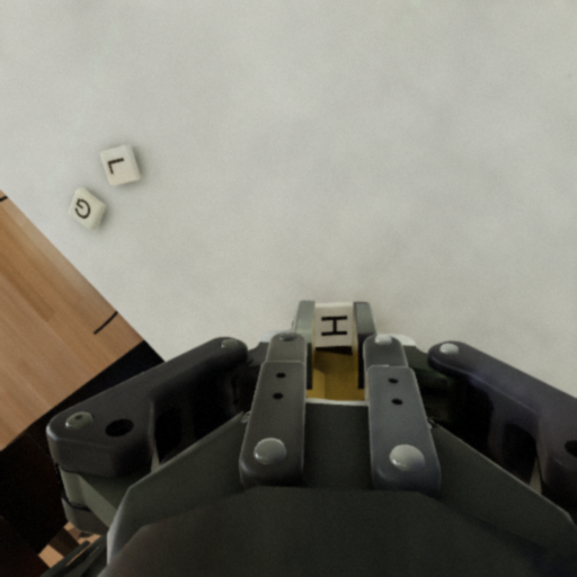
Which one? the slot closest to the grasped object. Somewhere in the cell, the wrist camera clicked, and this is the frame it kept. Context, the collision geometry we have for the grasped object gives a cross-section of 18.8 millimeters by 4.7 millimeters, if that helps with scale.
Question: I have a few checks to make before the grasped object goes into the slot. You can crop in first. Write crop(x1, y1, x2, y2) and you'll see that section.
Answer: crop(260, 270, 380, 390)
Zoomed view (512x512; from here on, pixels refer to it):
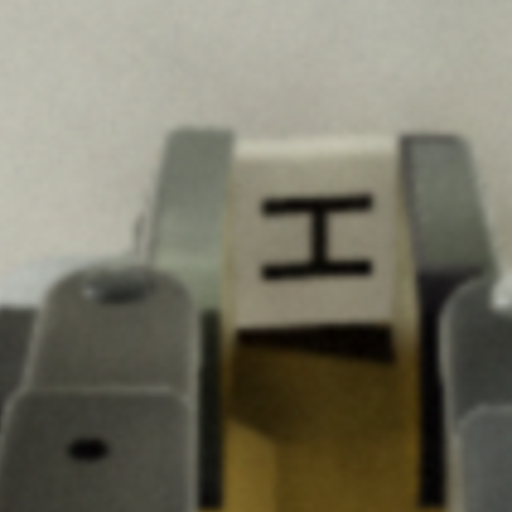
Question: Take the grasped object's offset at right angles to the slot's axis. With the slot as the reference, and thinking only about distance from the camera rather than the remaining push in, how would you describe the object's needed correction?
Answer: Closer to the camera
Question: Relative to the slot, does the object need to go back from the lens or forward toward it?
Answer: Forward toward the lens, 3.0 mm.
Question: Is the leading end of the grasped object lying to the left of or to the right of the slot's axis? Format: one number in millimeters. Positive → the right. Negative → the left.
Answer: -0.7
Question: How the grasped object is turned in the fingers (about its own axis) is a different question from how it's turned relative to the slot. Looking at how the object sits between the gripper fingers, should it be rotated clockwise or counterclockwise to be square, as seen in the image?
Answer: Clockwise
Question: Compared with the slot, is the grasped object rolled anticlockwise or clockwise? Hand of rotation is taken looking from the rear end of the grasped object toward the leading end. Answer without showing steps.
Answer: anticlockwise
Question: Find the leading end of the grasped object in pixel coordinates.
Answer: (315, 317)
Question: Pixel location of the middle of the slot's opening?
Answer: (322, 335)
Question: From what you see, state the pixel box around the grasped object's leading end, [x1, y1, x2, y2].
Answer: [221, 301, 412, 332]
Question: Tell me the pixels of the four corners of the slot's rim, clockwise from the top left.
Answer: (228, 306), (432, 333), (422, 367), (211, 338)
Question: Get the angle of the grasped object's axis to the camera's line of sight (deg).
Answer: 62 deg
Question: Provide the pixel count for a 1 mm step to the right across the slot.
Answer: 10.1
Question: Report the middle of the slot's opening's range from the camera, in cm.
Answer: 18.3 cm
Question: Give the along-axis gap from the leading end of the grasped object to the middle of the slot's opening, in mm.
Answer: 0.5 mm
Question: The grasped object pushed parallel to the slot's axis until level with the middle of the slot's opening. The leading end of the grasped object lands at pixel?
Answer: (315, 321)
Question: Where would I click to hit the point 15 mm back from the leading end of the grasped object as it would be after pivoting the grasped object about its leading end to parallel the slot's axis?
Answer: (320, 181)
